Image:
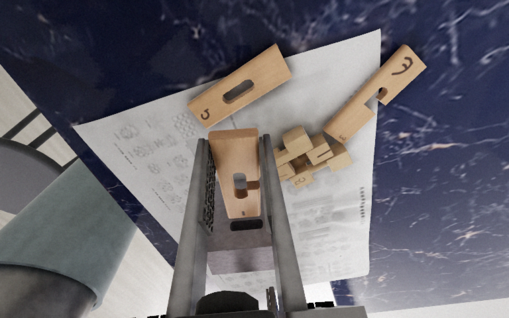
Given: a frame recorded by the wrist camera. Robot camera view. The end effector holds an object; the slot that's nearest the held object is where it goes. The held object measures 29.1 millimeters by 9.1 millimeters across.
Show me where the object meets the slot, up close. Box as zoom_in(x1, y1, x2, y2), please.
zoom_in(150, 90, 340, 280)
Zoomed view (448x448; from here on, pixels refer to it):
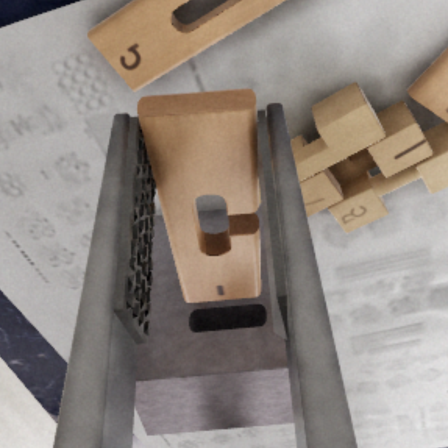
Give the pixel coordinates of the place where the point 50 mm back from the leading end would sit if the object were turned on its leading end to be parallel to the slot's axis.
x=203, y=186
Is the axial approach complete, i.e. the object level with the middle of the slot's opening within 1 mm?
no
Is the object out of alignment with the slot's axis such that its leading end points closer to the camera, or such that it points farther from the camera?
farther
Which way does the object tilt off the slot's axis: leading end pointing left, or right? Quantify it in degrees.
left, 1 deg
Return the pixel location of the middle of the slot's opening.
x=227, y=317
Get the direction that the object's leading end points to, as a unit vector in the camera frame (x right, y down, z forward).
[0.03, 0.70, 0.72]
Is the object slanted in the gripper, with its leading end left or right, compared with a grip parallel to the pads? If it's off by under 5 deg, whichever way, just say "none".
none
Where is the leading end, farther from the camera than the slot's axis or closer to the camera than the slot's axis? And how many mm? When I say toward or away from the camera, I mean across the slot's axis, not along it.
closer, 0.2 mm
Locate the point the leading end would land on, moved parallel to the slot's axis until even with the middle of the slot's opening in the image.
x=227, y=318
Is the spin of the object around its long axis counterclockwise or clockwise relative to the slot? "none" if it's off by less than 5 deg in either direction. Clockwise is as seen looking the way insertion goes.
none
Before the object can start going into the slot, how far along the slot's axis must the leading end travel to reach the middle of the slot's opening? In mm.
17.2 mm
